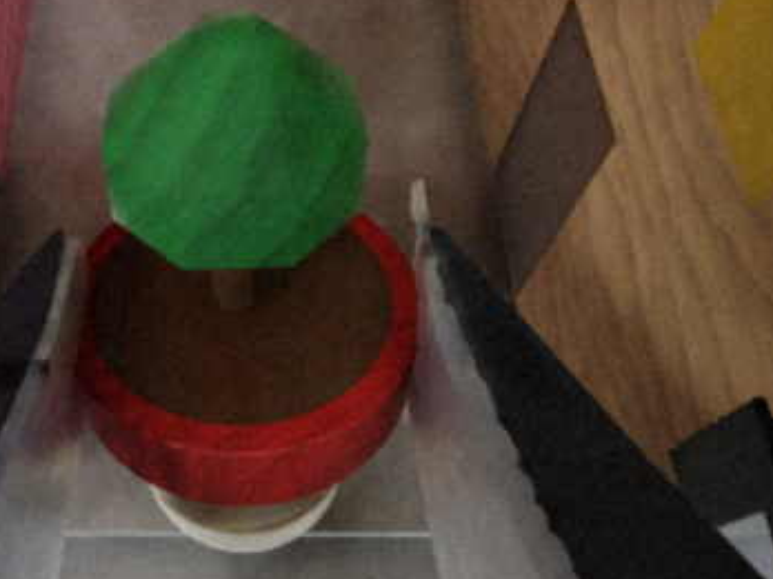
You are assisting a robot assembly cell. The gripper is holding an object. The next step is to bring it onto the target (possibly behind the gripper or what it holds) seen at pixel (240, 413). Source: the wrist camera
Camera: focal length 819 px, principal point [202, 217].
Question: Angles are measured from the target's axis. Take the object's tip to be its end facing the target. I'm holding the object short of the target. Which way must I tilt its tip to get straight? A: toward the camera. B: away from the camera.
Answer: B

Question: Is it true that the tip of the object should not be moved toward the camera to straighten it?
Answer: Yes

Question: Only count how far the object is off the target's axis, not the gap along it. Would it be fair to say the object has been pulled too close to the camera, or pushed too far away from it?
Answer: pushed

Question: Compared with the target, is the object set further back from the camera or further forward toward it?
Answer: Further back

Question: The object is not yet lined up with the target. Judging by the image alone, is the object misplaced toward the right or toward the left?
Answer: Toward the right

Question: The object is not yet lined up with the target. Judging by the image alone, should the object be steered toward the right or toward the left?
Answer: Toward the left
